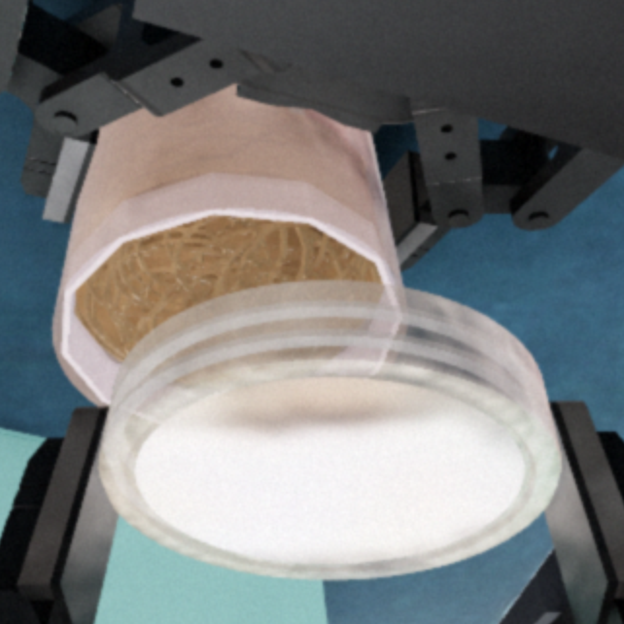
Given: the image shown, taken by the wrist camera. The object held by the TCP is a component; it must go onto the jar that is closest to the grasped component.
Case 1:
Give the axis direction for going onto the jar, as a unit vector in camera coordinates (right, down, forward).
[-0.09, -0.63, 0.77]
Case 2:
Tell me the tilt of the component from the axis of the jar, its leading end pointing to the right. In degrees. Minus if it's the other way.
+6
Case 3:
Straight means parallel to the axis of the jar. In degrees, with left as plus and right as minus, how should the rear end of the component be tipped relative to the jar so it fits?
-6°
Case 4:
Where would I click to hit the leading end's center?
[327, 417]
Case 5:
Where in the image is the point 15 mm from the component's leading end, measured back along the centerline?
[328, 491]
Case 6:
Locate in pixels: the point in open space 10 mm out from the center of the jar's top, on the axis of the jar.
[229, 373]
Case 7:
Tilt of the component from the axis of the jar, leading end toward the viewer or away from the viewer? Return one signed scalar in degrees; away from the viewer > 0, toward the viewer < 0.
-3
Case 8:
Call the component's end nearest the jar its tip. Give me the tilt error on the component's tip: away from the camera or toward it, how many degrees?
Toward the camera, 3°
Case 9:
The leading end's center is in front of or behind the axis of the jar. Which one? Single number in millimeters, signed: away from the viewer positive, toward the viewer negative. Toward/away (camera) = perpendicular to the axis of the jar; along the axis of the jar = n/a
-4
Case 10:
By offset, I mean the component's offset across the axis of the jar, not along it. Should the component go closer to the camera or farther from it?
Farther
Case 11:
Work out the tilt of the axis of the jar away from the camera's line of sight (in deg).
51°
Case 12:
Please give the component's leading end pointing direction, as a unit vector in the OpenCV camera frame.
[0.01, -0.67, 0.74]
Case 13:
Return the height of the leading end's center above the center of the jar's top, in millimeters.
26 mm
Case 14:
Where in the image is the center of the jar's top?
[228, 336]
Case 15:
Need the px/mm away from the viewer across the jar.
2.9
